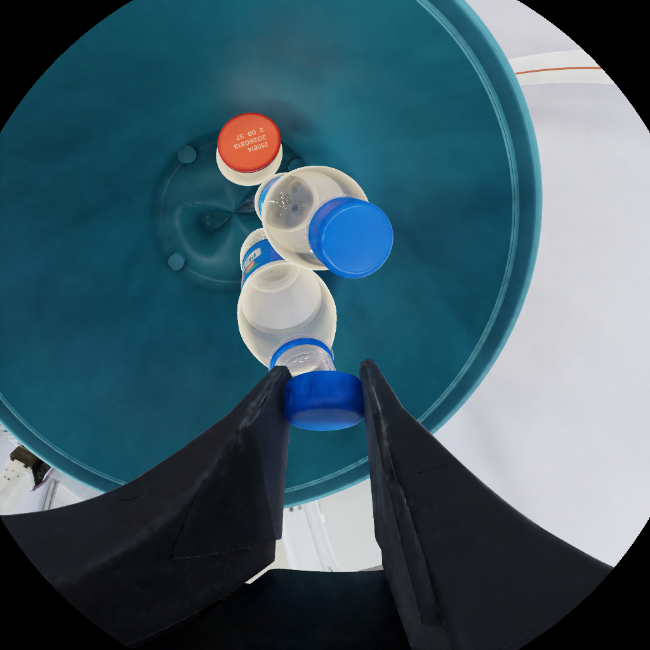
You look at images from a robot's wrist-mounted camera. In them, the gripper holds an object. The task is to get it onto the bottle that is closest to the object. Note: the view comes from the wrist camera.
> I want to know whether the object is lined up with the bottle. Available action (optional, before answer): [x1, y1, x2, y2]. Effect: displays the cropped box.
[220, 300, 370, 450]
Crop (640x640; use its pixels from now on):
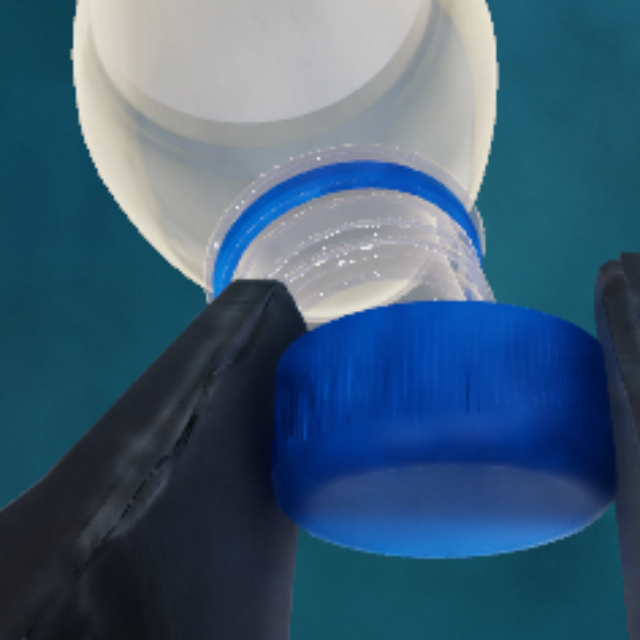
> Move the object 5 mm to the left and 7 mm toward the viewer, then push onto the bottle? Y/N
No. That move goes the wrong way. Swing the object's rear end 17 degrees to the right and 15 degrees toward the viewer, pivoting on its leading end. Shift the object 5 mm to the left and 7 mm away from the viewer. Then push it straight on.
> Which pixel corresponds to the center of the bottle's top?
[378, 363]
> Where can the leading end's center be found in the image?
[443, 381]
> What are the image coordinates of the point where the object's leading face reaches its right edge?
[611, 367]
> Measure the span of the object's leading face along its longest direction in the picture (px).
335 px
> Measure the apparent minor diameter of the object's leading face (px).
147 px
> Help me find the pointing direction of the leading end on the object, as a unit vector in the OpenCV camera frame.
[-0.02, -0.77, 0.64]
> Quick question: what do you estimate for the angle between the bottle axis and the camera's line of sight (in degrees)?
46 degrees
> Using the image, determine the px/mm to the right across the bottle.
9.8
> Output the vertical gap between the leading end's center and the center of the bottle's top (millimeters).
11 mm
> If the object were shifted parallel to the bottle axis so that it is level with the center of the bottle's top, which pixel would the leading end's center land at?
[412, 301]
